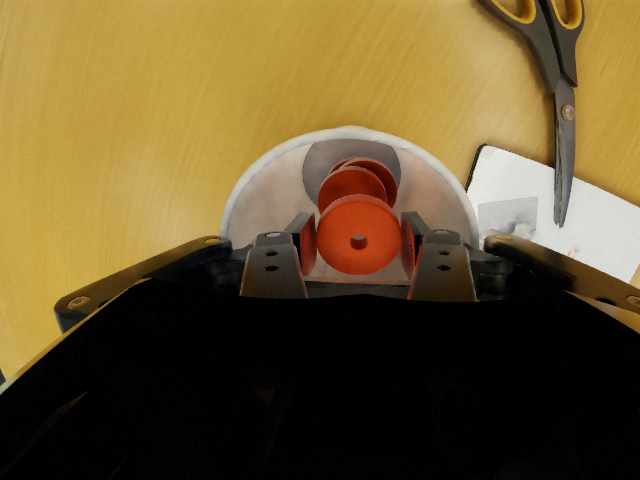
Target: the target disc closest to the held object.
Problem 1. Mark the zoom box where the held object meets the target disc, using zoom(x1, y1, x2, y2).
zoom(280, 140, 420, 280)
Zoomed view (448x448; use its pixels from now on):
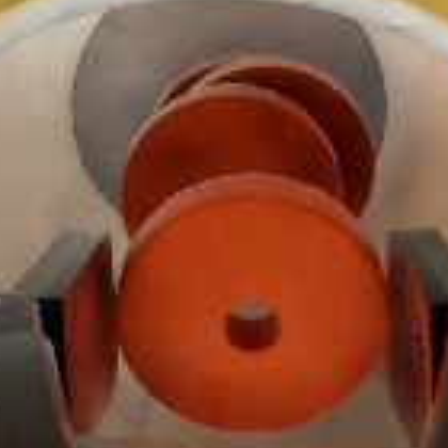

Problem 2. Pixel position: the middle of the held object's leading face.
(251, 291)

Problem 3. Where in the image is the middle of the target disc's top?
(232, 206)

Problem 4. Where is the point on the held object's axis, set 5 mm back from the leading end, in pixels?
(251, 309)

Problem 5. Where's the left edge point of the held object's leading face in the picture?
(120, 290)

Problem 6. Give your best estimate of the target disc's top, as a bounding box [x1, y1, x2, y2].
[121, 100, 343, 306]

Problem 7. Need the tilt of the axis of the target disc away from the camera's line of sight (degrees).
22°

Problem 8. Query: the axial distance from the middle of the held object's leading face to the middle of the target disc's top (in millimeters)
28 mm

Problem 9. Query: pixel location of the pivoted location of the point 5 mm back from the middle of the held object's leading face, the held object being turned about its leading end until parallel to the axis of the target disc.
(251, 307)

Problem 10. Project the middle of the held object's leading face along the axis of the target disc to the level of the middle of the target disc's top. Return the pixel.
(250, 217)
